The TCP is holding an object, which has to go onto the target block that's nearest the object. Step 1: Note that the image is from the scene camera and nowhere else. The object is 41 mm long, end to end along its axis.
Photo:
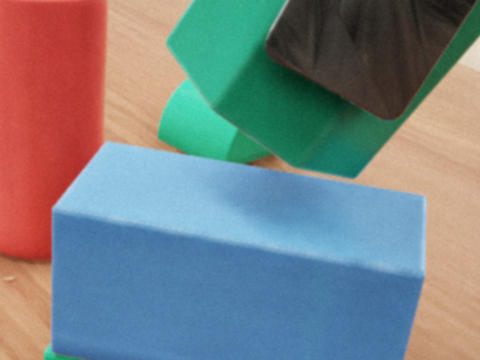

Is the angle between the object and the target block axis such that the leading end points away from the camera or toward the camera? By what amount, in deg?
away, 2 degrees
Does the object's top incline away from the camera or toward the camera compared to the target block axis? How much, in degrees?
toward, 2 degrees
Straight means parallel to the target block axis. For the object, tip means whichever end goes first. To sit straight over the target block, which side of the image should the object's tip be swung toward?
Right
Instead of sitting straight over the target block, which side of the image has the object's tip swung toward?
Left
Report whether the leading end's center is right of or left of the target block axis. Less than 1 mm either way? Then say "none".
none
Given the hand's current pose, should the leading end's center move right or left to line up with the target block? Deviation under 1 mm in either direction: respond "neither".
neither
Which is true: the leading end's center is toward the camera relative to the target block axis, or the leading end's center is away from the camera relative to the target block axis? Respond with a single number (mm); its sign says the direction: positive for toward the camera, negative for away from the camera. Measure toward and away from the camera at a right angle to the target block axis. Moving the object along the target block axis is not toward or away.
-6.9
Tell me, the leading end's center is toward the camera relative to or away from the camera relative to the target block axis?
away
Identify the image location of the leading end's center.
[266, 98]
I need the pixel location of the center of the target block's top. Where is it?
[249, 199]
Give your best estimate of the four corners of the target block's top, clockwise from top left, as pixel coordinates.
[105, 138], [429, 193], [427, 274], [48, 206]
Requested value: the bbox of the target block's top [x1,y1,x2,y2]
[48, 138, 429, 274]
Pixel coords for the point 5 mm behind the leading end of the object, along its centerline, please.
[284, 75]
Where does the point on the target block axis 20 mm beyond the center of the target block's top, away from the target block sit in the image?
[263, 85]
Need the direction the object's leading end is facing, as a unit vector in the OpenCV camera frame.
[-0.56, 0.67, 0.49]
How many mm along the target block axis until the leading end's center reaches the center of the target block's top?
15.4 mm
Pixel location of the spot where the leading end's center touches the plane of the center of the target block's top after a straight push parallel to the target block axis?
[256, 182]
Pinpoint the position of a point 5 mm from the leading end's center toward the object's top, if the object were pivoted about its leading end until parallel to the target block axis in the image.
[269, 69]
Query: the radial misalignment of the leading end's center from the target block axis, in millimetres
6.9 mm
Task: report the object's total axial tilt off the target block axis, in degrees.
29 degrees
